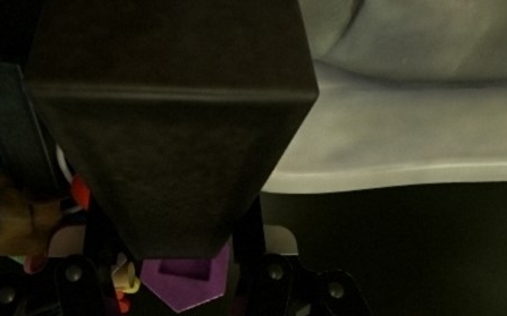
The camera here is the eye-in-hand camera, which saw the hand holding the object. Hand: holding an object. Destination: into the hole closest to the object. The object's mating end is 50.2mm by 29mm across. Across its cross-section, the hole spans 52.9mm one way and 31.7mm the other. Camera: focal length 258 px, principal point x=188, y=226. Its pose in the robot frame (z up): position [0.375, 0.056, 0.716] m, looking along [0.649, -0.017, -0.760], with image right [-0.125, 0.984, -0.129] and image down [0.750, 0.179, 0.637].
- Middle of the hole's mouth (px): x=186, y=261
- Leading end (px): x=176, y=237
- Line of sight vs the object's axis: 18°
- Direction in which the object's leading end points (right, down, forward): [-0.04, 0.34, 0.94]
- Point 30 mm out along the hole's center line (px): x=187, y=254

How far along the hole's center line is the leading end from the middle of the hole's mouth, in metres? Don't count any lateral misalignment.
Can't tell exactly when looking along the axis: roughly 0.0930 to 0.1200 m. A look from the side would help.
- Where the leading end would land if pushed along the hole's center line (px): x=175, y=270
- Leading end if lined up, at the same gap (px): x=192, y=225
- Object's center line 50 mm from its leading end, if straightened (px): x=176, y=202

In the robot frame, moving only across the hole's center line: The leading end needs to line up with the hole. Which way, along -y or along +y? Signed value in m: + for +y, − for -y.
0.0088

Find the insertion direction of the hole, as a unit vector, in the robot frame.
[0.88, 0.00, -0.48]

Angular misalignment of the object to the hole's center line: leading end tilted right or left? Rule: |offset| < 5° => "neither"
neither

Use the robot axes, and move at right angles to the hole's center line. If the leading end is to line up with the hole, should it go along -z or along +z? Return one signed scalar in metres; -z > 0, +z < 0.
0.0090

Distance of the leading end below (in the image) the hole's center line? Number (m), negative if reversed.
0.0085

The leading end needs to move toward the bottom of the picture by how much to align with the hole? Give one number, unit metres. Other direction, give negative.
-0.0085

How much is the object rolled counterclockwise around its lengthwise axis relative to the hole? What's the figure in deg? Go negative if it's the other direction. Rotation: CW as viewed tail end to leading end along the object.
10

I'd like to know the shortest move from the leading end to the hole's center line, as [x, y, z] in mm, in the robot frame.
[-4.9, 8.8, -9.0]

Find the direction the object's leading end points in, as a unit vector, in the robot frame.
[0.87, 0.00, -0.49]
